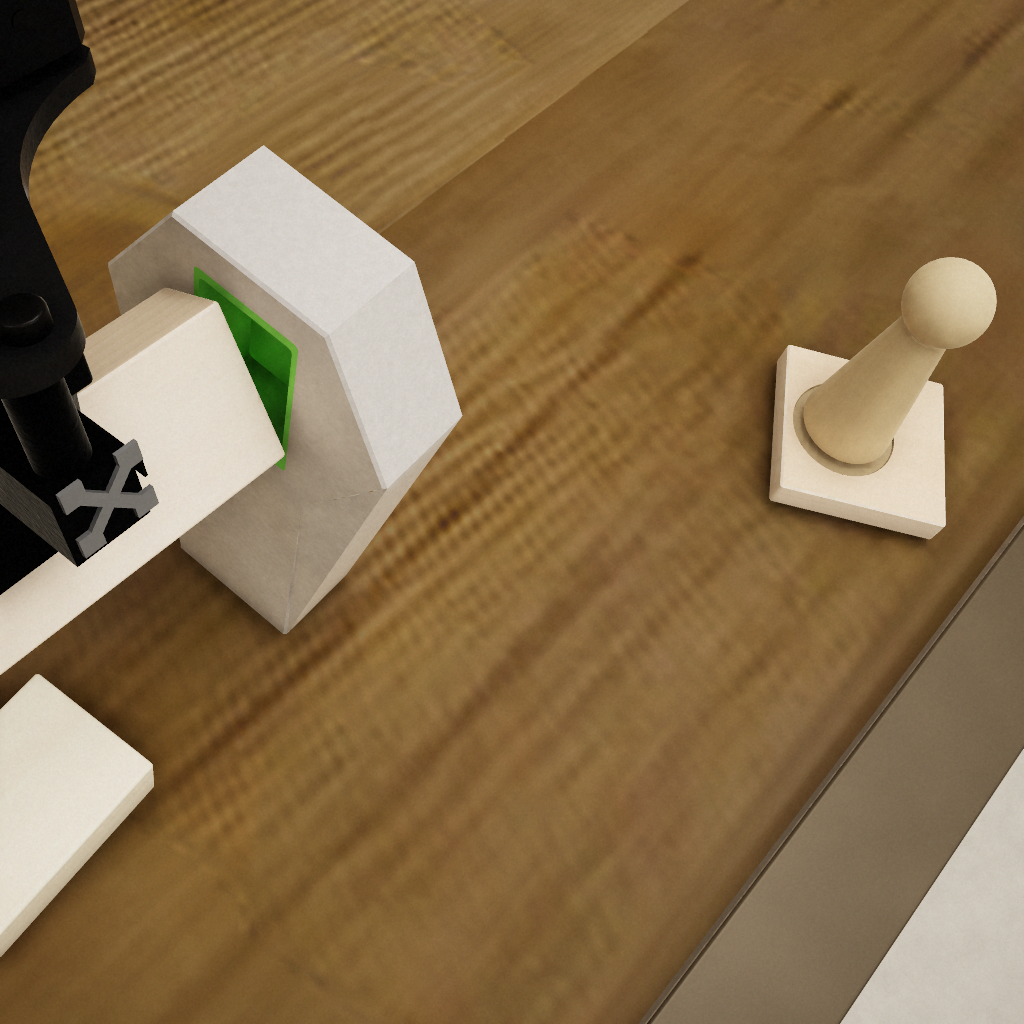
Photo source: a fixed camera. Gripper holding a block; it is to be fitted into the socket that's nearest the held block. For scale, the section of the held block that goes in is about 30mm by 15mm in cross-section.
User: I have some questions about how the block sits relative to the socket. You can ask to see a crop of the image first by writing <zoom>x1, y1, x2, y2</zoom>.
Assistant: <zoom>0, 190, 410, 600</zoom>
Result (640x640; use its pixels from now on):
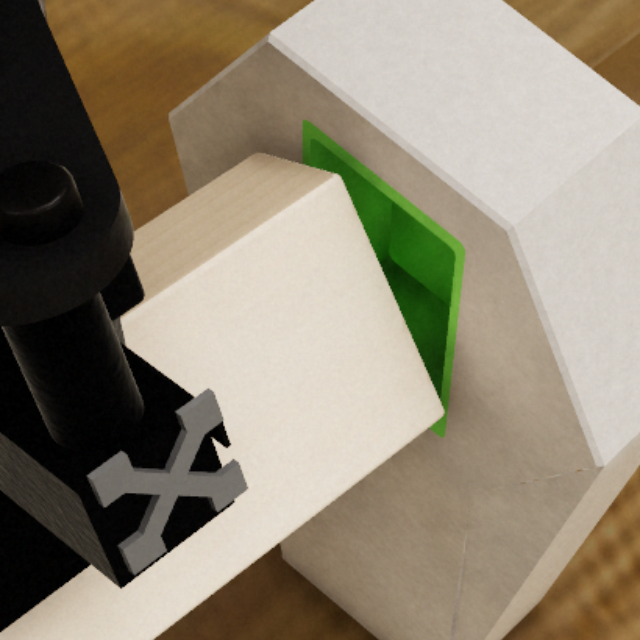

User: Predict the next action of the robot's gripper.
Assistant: Swing the block's tail end 4° down in the image, pivoting on its leading end. Twist it 35° clockwise, as seen from its tail end. Shift the block 1.9 mm down in the image and 2.2 mm farther from the camera. Then push it straight in.

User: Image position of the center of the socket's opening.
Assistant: [378, 289]

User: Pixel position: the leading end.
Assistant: [355, 284]

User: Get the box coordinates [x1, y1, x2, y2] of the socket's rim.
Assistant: [310, 135, 456, 425]

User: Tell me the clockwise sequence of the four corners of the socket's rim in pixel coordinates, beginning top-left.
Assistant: [310, 135], [456, 251], [437, 425], [310, 321]

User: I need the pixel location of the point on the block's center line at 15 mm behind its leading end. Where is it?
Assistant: [243, 363]

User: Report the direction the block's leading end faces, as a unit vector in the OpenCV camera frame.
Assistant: [0.65, -0.58, 0.48]

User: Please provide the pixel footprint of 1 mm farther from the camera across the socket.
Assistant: 4.0

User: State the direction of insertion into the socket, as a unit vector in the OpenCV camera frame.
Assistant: [0.60, -0.63, 0.48]

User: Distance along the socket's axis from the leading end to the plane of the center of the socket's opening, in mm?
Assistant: 2.6 mm

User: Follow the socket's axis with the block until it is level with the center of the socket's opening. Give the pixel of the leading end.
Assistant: [373, 269]
